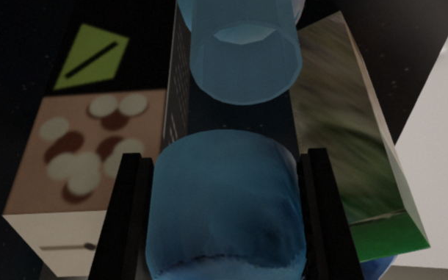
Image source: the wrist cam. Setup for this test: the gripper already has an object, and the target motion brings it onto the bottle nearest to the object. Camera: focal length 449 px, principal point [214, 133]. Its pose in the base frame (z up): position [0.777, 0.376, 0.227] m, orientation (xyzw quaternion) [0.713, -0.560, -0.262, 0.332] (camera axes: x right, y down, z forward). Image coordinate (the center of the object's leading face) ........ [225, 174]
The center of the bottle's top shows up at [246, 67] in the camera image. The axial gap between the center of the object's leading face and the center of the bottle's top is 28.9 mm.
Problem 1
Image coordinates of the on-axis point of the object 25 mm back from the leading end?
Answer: [225, 262]
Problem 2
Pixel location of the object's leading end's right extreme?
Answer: [297, 172]
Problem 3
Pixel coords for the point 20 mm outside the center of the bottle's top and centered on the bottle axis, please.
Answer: [249, 118]
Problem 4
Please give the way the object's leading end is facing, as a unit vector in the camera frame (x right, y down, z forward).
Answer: [0.01, -0.77, 0.64]
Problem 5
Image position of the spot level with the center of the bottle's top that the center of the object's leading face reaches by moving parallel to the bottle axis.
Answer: [223, 98]
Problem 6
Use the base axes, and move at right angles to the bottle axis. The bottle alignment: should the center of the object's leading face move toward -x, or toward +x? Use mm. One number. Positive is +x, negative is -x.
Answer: 14.2
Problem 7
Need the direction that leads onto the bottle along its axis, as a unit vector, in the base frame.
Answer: [0.00, 0.00, -1.00]
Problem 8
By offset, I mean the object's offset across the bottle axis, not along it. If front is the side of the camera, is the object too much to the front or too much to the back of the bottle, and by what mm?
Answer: Too much to the back, 12.7 mm.
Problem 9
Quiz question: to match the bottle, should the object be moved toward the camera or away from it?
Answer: Toward it
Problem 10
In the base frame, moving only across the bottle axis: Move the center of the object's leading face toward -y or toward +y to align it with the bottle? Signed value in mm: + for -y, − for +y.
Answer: 3.0
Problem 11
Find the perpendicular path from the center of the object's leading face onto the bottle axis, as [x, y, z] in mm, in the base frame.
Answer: [14.2, -3.0, 0.0]
